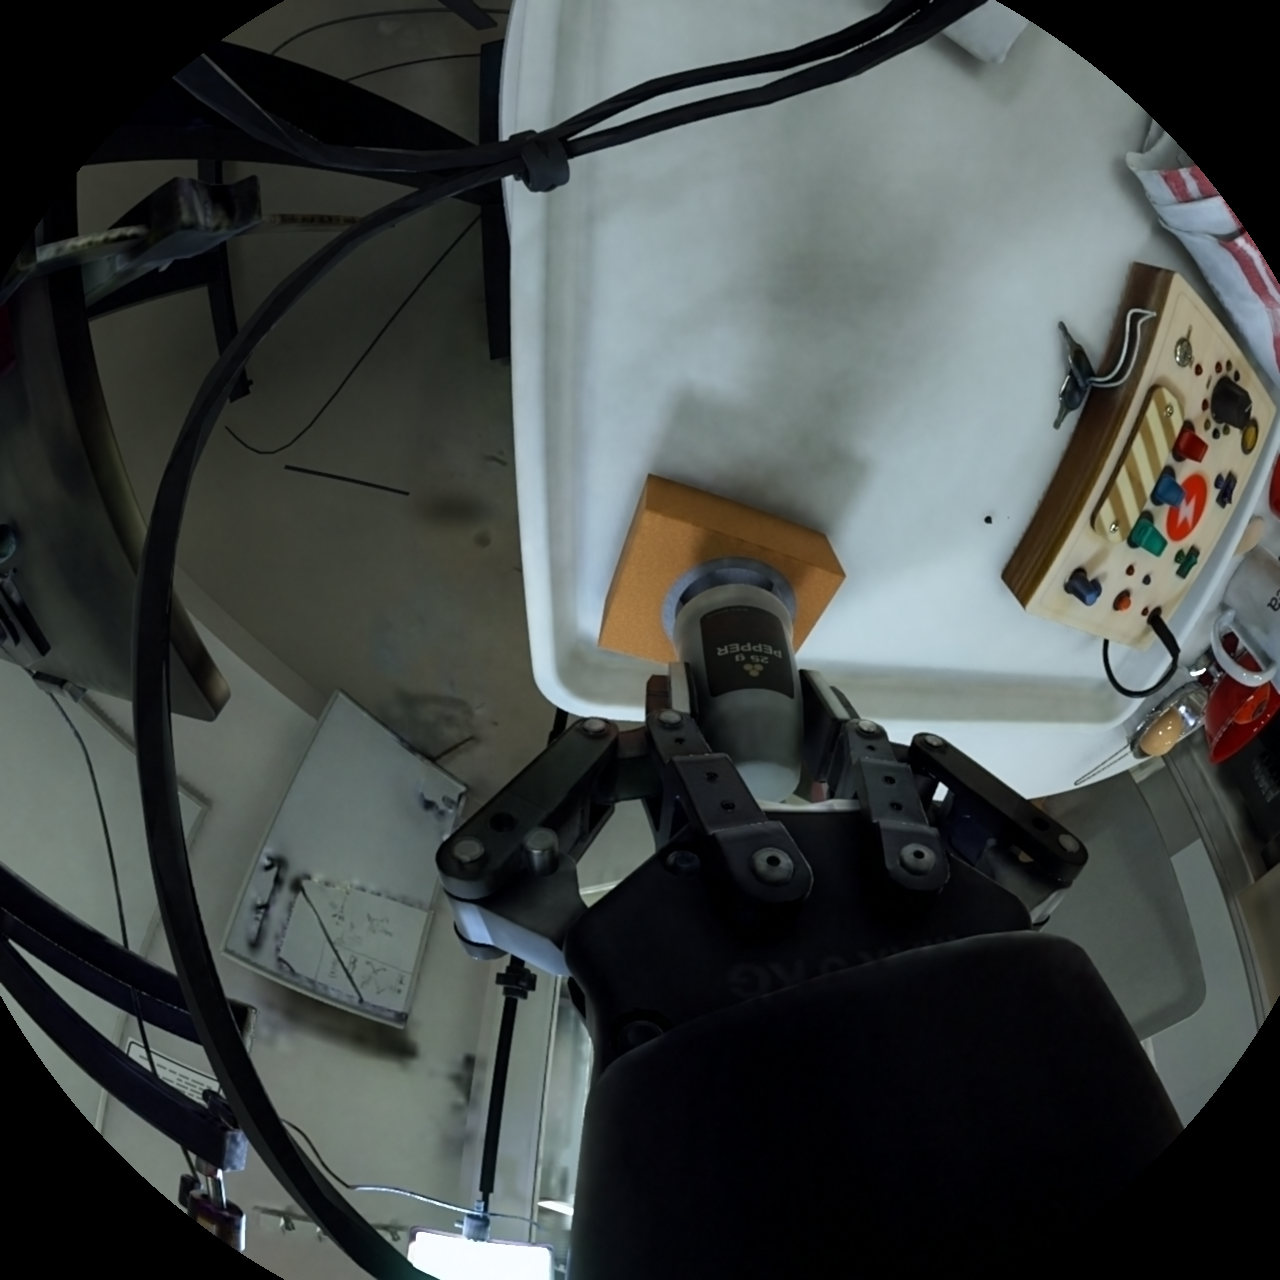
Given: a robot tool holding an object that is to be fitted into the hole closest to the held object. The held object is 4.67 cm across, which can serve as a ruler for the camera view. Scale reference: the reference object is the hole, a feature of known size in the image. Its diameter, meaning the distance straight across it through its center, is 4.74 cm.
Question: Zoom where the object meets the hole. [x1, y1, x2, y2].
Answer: [570, 520, 950, 900]
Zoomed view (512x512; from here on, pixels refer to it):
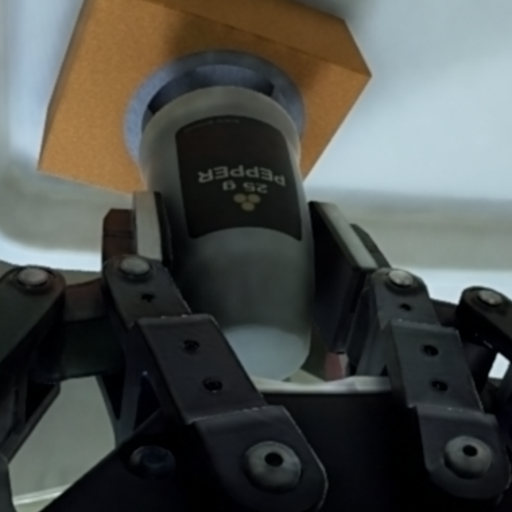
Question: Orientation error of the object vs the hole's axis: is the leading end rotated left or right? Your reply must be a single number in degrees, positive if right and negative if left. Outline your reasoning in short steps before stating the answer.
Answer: Leading end at (218, 151)
50 mm back along its center line: (236, 289)
If it were straight, that would be at (237, 289)
The difference has a component of 0.2 px left
At about 4.26 px/mm, that's 0.2 / 4.26 = 0.0 mm
Its back end leans asin(0.0 / 50) = 0° that way
So: 0
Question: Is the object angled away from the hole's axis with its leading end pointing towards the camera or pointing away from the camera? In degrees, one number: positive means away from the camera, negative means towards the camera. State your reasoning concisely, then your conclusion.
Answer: If it were straight, the object would be seen about 40° from end-on
It's seen about 40° from end-on
Its back end leans 40 - 40 = 0°
So: 0
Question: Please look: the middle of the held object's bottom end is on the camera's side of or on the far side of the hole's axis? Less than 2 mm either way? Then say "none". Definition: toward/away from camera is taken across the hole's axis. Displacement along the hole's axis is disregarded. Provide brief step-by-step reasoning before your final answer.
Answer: Leading end at (218, 151), hole at (215, 128)
Gap along the axis ≈ 19.9 mm
Pushed straight in, it lands at (212, 110)
Its miss has a component of 17.9 px towards the camera
Scale that way ≈ 2.54 px/mm
Offset = 17.9 / 2.54 = 7.0 mm
So: Camera's side
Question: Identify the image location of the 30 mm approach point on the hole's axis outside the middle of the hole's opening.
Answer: (225, 193)
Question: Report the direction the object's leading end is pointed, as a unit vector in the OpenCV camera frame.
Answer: [0.05, -0.65, 0.76]
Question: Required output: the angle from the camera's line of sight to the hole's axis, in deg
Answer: 38
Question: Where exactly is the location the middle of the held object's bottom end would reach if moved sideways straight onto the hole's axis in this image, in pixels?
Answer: (221, 170)
